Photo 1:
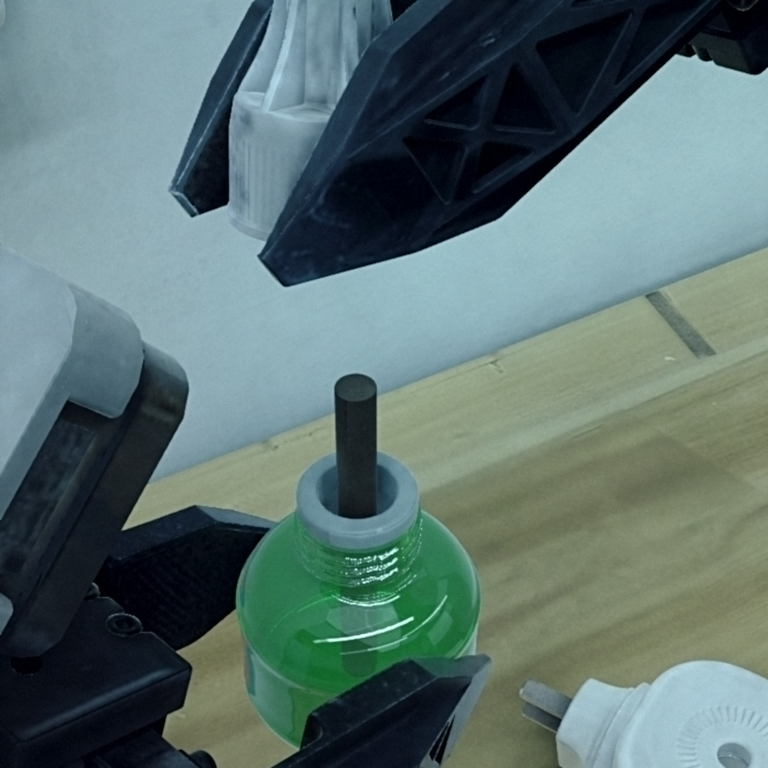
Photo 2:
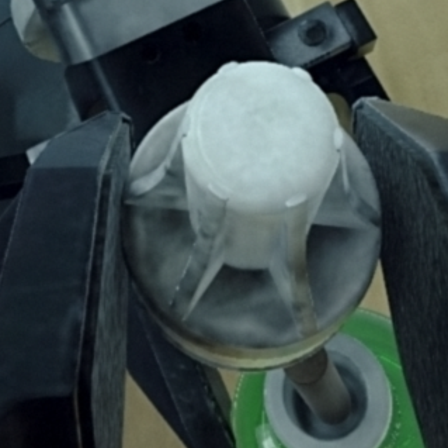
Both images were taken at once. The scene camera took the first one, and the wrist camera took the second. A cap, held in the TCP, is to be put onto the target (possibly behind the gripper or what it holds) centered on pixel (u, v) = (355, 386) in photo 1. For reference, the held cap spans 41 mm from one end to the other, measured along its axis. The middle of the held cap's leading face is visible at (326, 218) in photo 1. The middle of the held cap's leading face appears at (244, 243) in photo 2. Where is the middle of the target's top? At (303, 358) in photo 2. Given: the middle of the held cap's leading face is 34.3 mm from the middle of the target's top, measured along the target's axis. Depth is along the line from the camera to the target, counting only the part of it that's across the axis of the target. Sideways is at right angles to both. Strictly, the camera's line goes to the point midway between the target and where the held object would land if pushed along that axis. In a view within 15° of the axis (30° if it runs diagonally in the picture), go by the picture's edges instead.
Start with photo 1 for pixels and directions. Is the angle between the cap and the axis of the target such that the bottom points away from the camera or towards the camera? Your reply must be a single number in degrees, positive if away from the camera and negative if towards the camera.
-16.0
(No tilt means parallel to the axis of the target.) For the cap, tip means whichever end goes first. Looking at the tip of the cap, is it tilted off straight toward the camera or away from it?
Toward
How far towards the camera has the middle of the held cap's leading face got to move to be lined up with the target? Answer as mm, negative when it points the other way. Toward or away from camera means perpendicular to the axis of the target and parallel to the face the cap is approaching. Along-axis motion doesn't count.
-3.3
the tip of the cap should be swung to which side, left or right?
right
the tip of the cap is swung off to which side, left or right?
left
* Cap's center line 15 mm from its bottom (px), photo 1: (329, 113)
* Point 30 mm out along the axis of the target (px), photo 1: (351, 229)
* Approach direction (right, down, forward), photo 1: [0.01, 0.76, 0.65]
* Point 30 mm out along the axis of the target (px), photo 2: (266, 293)
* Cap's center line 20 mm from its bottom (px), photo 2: (250, 200)
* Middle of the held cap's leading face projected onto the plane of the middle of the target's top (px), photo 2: (290, 326)
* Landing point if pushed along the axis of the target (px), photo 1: (333, 400)
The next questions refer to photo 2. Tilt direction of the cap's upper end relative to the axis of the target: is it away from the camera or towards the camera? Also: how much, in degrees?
14.7° towards
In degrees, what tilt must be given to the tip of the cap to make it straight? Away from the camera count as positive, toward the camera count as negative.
-14.7°
